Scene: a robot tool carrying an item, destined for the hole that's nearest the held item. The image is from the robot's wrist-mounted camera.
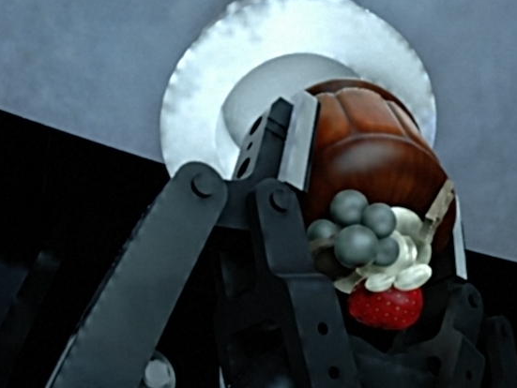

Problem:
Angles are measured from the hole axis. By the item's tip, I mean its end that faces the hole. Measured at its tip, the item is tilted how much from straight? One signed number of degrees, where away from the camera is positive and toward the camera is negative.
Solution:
+2°

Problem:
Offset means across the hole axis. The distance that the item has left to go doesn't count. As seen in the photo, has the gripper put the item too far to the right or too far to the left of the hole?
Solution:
It has put it too far to the right.

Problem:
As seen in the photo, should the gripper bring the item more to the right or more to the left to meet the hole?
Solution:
It should bring it more to the left.

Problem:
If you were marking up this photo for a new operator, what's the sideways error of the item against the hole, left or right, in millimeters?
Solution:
Right, 12.1 mm

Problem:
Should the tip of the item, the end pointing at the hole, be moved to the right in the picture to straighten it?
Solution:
Yes

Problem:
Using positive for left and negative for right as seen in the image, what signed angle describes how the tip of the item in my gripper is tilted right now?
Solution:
4°

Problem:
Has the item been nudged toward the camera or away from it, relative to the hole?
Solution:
Away from it

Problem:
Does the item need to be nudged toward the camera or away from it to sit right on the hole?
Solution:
Toward it

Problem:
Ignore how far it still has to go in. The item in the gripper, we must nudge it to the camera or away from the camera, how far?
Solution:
To the camera, 9.6 mm.
